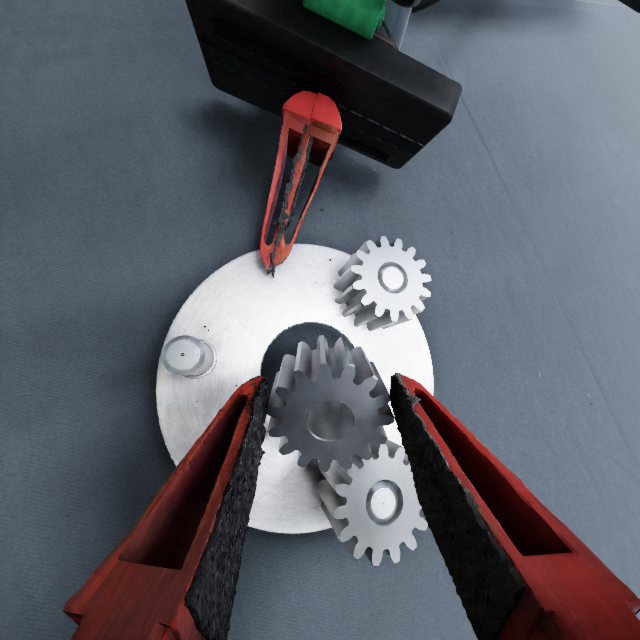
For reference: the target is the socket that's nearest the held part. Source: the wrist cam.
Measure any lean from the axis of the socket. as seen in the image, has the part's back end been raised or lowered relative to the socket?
it's been lowered.
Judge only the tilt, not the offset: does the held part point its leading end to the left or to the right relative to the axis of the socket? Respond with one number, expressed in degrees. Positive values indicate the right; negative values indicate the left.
12
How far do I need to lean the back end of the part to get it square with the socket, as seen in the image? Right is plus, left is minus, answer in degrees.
12°
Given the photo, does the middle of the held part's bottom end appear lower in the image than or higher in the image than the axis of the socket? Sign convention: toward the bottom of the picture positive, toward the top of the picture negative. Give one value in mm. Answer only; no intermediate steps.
4.0
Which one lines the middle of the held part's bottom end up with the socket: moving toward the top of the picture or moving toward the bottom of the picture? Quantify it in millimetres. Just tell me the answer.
up, 4.0 mm
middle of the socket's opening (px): (313, 373)
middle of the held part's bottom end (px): (326, 382)
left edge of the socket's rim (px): (260, 372)
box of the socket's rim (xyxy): [260, 322, 361, 427]
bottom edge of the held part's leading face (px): (325, 425)
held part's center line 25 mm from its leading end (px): (330, 420)
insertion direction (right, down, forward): [-0.25, 0.20, 0.95]
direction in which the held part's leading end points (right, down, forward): [-0.03, -0.28, 0.96]
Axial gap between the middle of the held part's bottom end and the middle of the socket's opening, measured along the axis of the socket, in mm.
Hard to tell when looking along the axis: probably 16 to 30 mm. A look from the side would help.
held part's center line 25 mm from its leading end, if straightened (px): (347, 384)
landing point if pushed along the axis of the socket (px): (315, 381)
